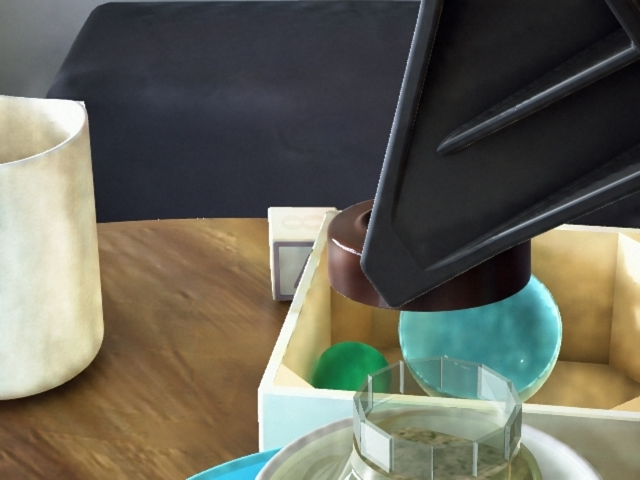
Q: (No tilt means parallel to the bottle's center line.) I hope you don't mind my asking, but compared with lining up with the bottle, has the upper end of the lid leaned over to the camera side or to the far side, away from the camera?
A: Far side

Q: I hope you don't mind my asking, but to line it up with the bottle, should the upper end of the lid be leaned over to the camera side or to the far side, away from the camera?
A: Camera side

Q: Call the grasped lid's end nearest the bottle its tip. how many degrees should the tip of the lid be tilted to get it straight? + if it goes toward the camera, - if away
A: -8.1°

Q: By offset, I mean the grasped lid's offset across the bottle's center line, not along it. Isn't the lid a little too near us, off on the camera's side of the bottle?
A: Yes

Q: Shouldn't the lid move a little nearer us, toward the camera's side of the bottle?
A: No

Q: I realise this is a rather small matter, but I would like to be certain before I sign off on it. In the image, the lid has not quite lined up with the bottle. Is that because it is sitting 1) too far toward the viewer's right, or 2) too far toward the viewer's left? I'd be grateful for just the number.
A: 2

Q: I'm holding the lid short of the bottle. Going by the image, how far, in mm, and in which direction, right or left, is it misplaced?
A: 2 mm, left

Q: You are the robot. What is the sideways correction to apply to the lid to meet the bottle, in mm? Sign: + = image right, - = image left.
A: +2 mm
